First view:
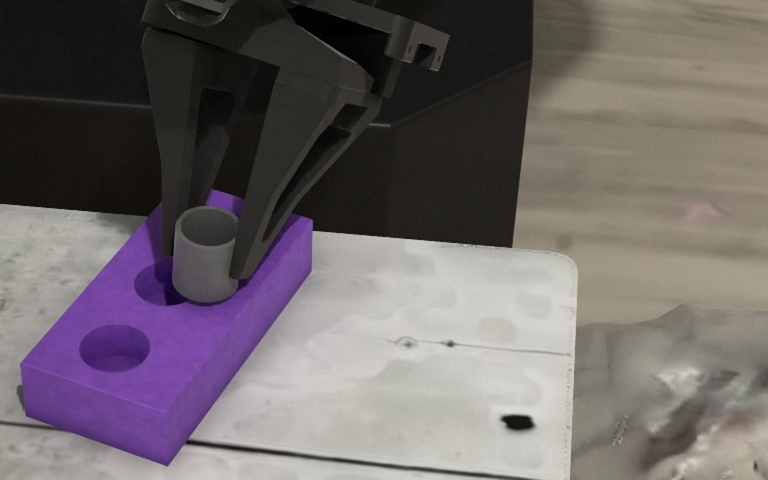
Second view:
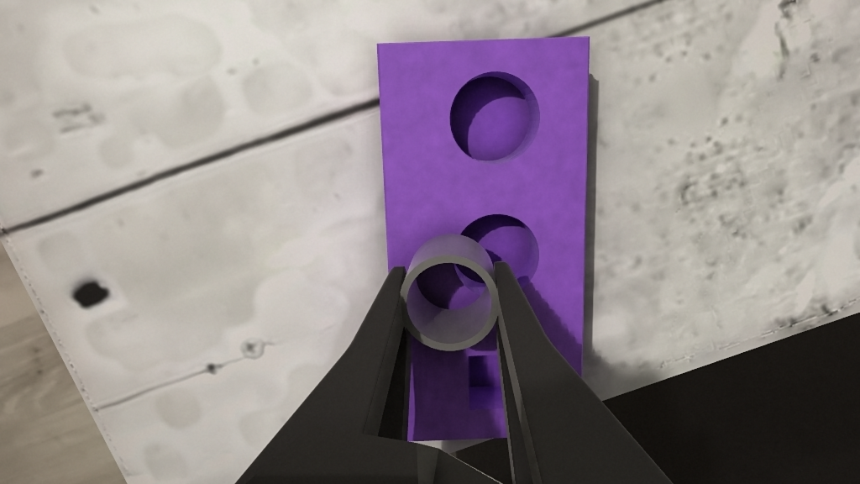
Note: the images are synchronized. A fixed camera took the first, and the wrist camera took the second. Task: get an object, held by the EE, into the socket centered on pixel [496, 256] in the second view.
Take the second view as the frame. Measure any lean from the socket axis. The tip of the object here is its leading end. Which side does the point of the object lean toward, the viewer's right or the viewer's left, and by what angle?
The viewer's right, 5°
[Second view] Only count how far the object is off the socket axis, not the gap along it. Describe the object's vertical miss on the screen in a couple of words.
Too far down
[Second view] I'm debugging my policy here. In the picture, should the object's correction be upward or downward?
Upward
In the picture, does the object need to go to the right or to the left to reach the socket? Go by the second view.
It needs to go to the right.
